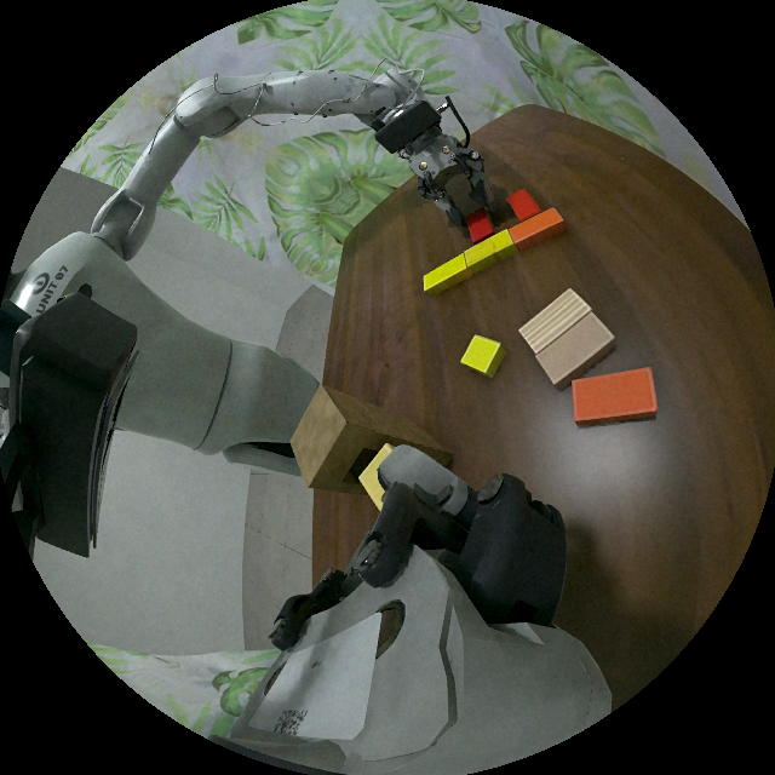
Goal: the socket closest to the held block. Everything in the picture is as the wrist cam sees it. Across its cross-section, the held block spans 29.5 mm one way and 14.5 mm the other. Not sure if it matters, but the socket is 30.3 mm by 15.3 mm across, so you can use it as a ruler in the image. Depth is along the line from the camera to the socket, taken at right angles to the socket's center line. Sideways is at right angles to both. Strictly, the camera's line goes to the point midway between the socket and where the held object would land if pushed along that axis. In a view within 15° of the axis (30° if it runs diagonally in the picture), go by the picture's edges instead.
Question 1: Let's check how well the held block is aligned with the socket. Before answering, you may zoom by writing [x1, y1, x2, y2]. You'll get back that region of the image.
[310, 390, 440, 520]
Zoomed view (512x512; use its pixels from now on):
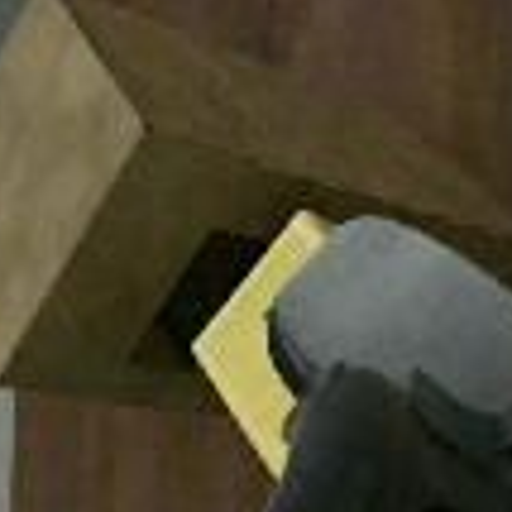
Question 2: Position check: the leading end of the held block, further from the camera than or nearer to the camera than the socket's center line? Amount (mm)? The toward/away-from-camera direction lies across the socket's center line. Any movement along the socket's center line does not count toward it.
5.7 mm nearer
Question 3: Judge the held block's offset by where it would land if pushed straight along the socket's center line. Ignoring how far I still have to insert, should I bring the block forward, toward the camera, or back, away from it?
I should bring it back.
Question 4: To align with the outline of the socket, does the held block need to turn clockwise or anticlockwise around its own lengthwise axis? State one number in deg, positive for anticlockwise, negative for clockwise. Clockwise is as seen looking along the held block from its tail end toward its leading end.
8.1
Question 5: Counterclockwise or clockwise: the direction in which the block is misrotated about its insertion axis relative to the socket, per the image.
clockwise
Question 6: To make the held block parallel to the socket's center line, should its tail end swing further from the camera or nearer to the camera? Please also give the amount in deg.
1.8° further
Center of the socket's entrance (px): (201, 304)
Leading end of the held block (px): (273, 290)
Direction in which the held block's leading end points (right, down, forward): [-0.47, -0.40, 0.78]
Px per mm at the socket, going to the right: 5.8
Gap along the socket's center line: 11.0 mm
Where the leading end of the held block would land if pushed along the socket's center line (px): (242, 249)
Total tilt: 1.8°
